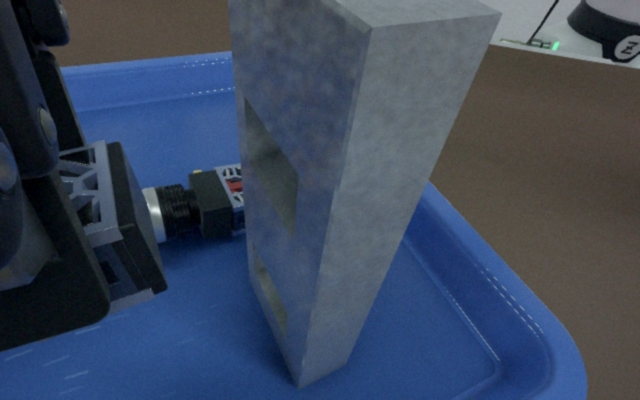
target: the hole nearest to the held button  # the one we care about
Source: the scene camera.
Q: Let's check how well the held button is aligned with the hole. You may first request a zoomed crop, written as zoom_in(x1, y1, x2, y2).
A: zoom_in(40, 50, 340, 350)
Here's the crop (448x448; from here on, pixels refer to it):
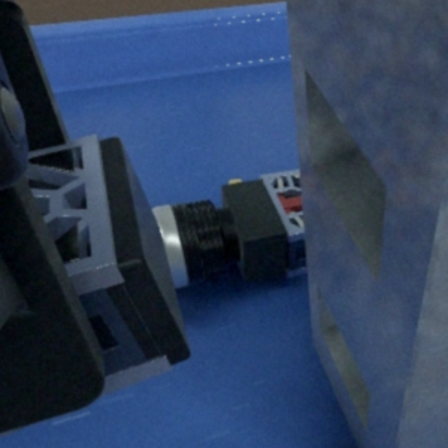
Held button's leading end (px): (154, 240)
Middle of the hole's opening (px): (341, 174)
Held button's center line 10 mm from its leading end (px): (86, 261)
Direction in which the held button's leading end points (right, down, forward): [0.88, -0.32, 0.35]
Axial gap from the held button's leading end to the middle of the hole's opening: 33 mm
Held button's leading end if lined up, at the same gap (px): (148, 224)
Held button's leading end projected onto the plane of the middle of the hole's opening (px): (344, 189)
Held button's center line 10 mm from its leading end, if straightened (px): (85, 259)
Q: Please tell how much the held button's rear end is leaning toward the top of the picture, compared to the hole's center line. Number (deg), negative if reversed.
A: -2
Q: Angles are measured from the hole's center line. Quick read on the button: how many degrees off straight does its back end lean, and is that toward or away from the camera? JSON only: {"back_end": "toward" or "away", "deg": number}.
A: {"back_end": "away", "deg": 2}
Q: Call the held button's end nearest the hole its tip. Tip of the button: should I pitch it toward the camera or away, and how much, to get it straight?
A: Away, 2°
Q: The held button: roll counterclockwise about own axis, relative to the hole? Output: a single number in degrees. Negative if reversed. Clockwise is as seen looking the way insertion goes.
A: +8
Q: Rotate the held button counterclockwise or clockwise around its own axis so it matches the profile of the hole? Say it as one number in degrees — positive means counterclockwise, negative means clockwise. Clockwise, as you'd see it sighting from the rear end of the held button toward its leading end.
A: -8
